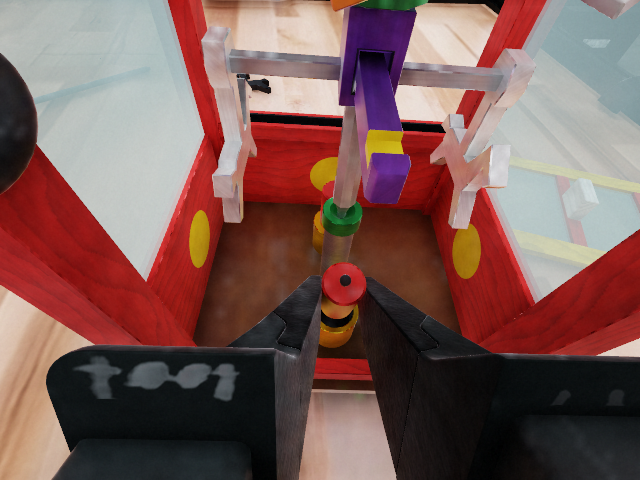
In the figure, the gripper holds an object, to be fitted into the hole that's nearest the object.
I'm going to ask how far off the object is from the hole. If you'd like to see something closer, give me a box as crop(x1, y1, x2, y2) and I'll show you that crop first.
crop(260, 200, 410, 350)
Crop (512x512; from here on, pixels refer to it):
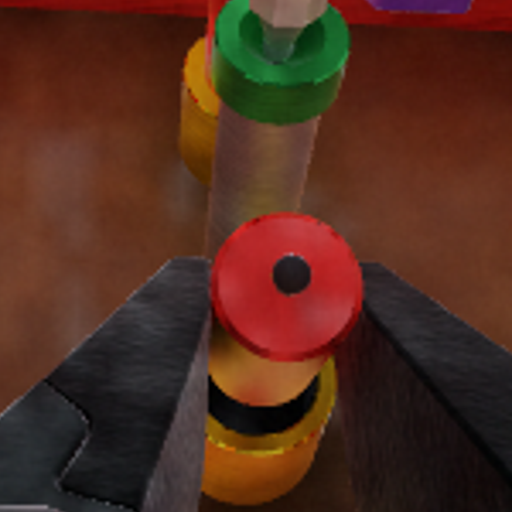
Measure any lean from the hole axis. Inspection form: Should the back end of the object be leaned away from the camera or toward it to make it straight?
The back end should be leaned 15.4° away from the camera.
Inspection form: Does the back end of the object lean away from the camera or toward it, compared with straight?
The back end leans 15.4° toward the camera.
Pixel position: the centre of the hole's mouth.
(255, 374)
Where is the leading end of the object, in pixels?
(261, 347)
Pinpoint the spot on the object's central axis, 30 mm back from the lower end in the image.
(285, 288)
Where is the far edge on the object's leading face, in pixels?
(274, 291)
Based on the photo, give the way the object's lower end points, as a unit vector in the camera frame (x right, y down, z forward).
[-0.03, 0.37, 0.93]
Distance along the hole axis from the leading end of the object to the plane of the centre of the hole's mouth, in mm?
4 mm
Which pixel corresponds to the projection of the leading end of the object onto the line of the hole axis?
(258, 358)
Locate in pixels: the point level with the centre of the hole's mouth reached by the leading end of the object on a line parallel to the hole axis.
(257, 362)
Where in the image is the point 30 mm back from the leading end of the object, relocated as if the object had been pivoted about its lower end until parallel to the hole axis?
(291, 210)
